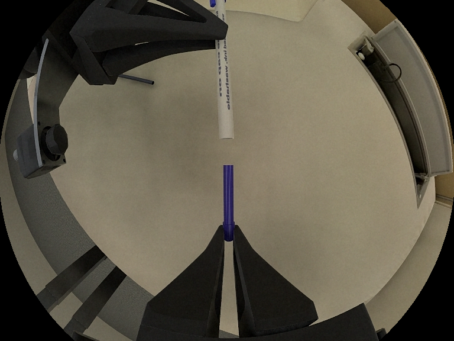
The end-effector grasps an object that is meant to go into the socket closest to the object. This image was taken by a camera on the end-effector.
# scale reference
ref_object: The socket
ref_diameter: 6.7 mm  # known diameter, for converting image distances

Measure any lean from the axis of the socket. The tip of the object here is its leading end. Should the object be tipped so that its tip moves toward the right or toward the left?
Its tip should move toward the left.

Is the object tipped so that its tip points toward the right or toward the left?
Its tip points toward the right.

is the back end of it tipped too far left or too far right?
left
